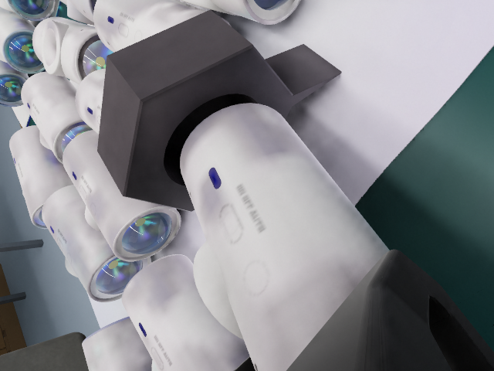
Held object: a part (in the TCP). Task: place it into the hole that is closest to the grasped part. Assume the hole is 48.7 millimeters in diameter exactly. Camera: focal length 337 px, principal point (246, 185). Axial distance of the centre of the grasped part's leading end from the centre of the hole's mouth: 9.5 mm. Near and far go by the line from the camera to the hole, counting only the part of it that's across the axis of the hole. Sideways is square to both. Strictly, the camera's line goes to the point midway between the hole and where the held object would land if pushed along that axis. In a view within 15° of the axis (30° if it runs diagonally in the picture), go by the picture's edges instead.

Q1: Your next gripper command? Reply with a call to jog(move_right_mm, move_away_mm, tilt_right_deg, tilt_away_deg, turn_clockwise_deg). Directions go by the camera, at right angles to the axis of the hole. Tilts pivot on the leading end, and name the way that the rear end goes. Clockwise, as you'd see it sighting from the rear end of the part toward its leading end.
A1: jog(-3.8, -0.4, 8, 12, 0)
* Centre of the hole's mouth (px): (216, 144)
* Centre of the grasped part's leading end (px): (236, 152)
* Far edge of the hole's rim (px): (237, 166)
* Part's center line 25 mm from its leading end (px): (259, 194)
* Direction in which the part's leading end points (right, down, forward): [-0.37, -0.68, 0.64]
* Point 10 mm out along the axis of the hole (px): (229, 159)
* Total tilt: 14.5°
